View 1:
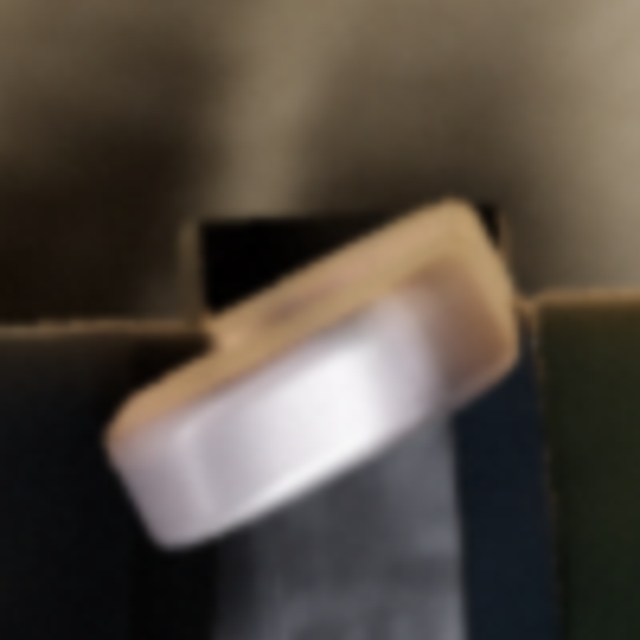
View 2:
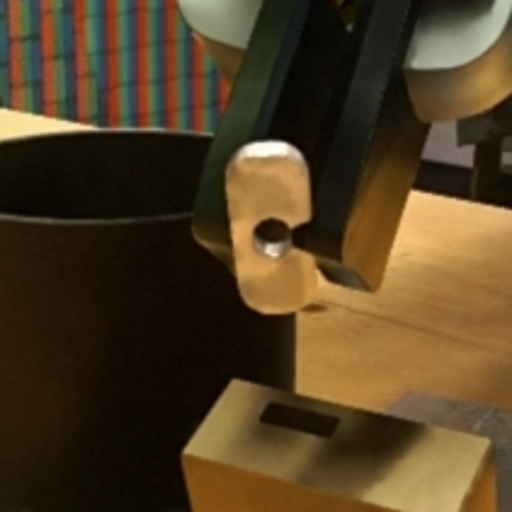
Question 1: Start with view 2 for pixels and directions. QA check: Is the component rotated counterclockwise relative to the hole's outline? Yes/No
Yes
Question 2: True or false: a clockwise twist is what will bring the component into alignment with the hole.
True
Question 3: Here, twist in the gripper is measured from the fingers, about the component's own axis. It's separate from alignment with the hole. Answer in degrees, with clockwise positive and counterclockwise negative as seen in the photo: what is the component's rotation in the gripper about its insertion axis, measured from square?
-24.5°
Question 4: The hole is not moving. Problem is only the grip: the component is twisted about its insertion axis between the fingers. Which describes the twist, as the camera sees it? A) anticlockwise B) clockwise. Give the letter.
A
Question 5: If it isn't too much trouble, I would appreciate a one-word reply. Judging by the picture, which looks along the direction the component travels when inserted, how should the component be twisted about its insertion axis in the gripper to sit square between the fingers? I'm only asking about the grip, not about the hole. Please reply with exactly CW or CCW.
CW
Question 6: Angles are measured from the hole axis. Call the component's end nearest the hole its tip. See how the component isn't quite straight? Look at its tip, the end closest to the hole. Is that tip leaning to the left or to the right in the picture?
Left
